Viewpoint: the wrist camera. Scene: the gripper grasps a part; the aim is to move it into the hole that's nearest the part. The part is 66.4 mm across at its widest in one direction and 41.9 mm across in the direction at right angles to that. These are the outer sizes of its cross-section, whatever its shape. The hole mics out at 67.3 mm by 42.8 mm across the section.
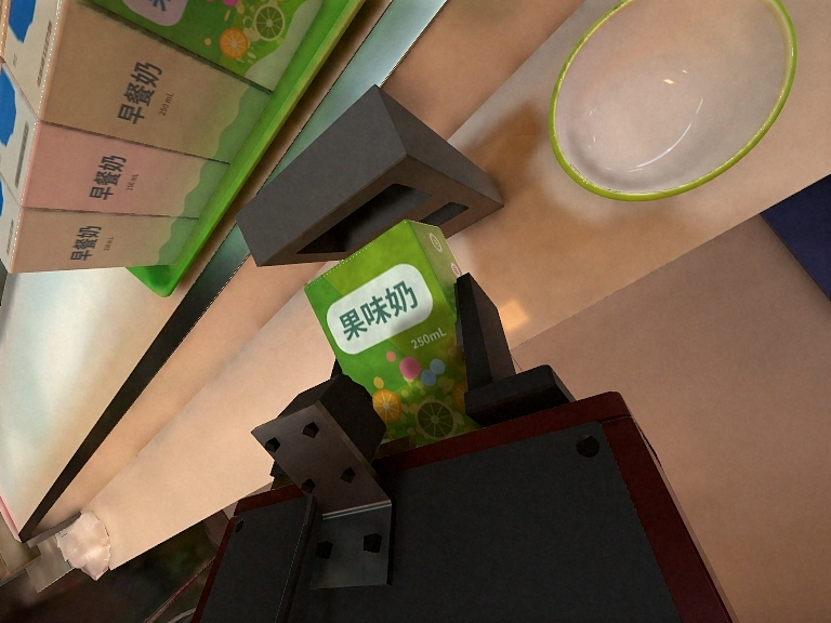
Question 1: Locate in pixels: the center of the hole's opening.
(365, 224)
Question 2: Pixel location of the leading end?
(372, 255)
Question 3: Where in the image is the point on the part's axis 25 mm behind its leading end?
(393, 299)
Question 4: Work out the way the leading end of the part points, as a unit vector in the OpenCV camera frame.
[-0.44, -0.90, 0.03]
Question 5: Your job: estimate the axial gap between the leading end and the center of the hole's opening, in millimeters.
17 mm
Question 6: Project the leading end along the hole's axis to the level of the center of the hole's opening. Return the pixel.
(358, 224)
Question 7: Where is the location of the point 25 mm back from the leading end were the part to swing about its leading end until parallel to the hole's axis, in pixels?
(392, 300)
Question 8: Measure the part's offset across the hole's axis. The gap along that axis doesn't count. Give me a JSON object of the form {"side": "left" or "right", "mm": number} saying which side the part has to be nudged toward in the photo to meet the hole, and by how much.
{"side": "right", "mm": 3}
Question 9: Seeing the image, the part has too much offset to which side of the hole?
The left
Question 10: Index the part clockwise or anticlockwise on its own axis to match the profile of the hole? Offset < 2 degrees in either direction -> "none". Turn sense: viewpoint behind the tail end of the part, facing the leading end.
anticlockwise
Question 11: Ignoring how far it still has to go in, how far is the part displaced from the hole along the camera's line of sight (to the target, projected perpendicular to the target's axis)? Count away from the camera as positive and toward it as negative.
-5 mm
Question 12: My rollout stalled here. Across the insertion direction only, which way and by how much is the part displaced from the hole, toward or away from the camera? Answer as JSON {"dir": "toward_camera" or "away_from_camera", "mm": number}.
{"dir": "toward_camera", "mm": 5}
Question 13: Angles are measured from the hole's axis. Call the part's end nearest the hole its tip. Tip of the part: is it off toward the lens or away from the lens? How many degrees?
Away from the lens, 1.9°
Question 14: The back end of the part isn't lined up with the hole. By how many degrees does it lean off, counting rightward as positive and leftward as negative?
+1.5°
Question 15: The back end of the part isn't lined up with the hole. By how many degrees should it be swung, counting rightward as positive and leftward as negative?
-1.5°
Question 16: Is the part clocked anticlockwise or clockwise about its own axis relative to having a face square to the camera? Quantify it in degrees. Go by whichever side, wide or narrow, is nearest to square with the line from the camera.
anticlockwise, 27.7 degrees
